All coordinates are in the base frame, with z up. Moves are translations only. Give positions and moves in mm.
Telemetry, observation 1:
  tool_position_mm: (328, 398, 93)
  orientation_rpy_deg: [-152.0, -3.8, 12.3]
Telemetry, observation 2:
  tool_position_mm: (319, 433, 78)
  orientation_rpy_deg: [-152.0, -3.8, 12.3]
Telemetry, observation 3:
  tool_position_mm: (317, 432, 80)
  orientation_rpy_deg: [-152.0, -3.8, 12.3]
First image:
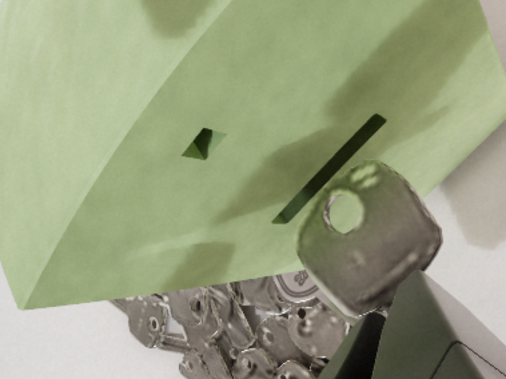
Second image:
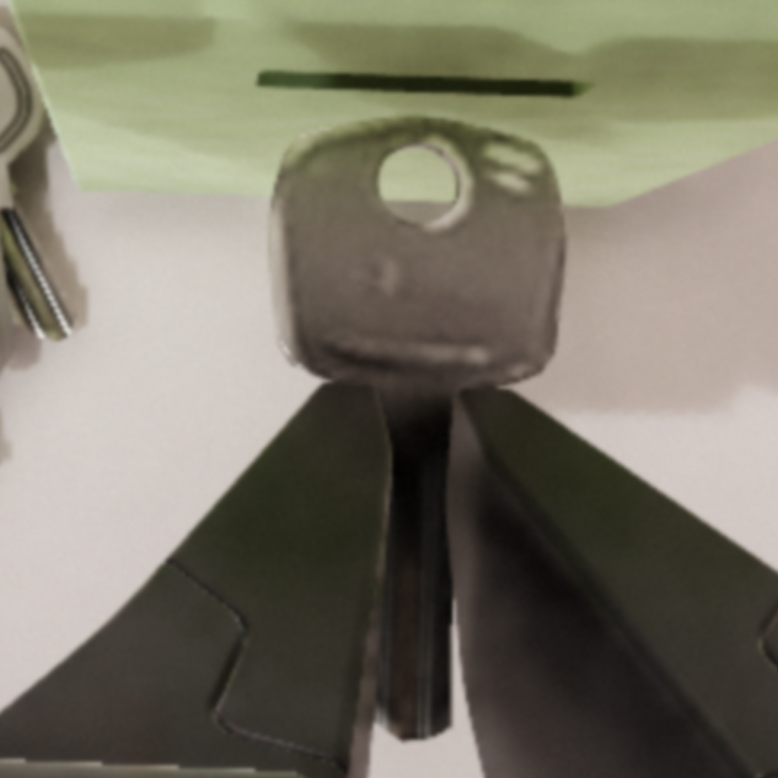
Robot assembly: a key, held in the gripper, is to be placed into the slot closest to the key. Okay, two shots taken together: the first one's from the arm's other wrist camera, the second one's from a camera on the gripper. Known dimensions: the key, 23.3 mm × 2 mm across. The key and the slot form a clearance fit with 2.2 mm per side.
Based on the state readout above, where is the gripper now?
(317, 432, 80)
